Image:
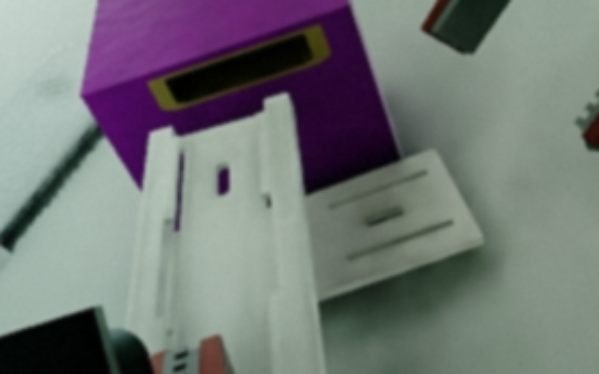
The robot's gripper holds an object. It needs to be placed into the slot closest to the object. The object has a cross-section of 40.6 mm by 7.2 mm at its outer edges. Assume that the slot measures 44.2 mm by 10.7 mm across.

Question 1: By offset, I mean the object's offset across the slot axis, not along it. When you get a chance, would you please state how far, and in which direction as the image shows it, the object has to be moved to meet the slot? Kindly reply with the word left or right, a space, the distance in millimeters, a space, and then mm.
right 5.9 mm

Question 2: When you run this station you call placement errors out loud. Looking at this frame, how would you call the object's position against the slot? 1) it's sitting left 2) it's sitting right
1

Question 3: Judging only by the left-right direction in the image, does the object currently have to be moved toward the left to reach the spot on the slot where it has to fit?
No

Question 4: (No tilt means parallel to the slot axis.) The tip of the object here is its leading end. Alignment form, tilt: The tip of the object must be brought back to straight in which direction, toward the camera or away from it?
The tip must be brought back 3° toward the camera.
